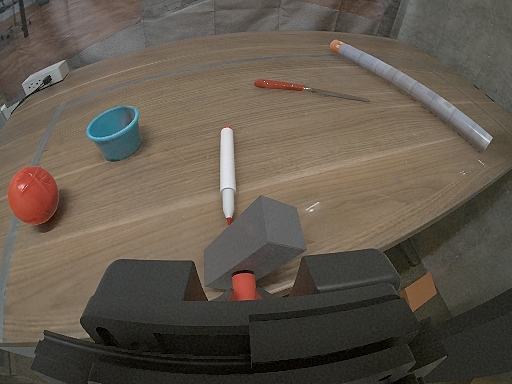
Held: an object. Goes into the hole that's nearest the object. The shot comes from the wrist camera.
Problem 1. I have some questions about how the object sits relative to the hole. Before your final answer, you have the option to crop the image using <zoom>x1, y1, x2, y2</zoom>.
<zoom>190, 240, 290, 340</zoom>
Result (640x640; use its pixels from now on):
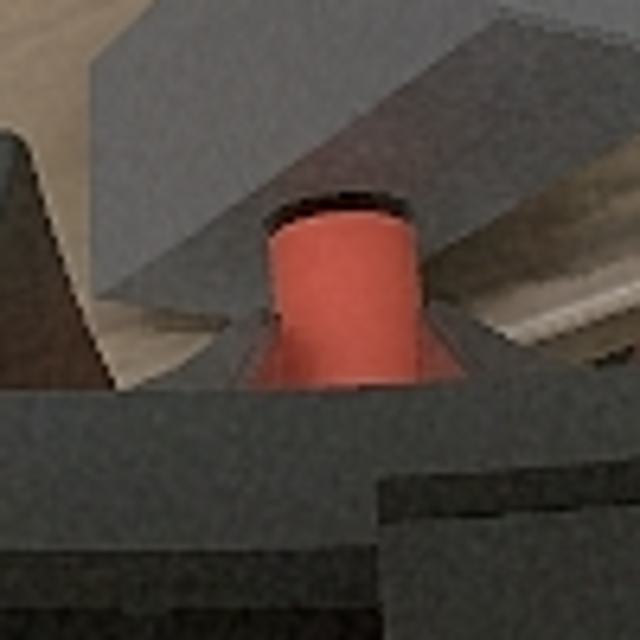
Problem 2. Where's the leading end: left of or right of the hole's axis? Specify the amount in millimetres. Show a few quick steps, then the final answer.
Leading end at (341, 236), hole at (340, 220)
Gap along the axis ≈ 2.2 mm
Pushed straight in, it lands at (340, 217)
Its miss has a component of 0.4 px right
Scale that way ≈ 9.46 px/mm
Offset = 0.4 / 9.46 = 0.0 mm
=> 0.0 mm
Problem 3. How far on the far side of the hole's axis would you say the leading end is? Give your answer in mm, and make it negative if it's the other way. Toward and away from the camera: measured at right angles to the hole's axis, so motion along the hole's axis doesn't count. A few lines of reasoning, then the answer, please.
Leading end at (341, 236), hole at (340, 220)
Gap along the axis ≈ 2.2 mm
Pushed straight in, it lands at (340, 217)
Its miss has a component of 2.8 px towards the camera
Scale that way ≈ 3.26 px/mm
Offset = 2.8 / 3.26 = 0.9 mm
=> -0.9
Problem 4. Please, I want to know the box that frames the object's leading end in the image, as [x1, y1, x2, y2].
[270, 211, 413, 259]
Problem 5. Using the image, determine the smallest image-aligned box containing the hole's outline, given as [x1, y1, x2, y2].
[264, 192, 414, 245]
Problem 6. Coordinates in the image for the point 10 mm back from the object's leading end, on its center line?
(349, 325)
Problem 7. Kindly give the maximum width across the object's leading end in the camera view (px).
143
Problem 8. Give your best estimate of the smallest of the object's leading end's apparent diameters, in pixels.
47
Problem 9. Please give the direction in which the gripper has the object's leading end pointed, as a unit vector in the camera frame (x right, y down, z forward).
[-0.10, -0.77, 0.63]
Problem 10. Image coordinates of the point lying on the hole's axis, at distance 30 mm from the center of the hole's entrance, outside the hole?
(367, 493)
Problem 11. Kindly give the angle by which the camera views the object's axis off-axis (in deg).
71
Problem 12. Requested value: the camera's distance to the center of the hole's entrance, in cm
17.1 cm
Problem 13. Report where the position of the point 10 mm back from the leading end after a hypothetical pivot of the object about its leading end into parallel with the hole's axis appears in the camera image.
(350, 325)
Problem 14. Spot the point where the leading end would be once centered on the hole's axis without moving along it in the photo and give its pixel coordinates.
(341, 238)
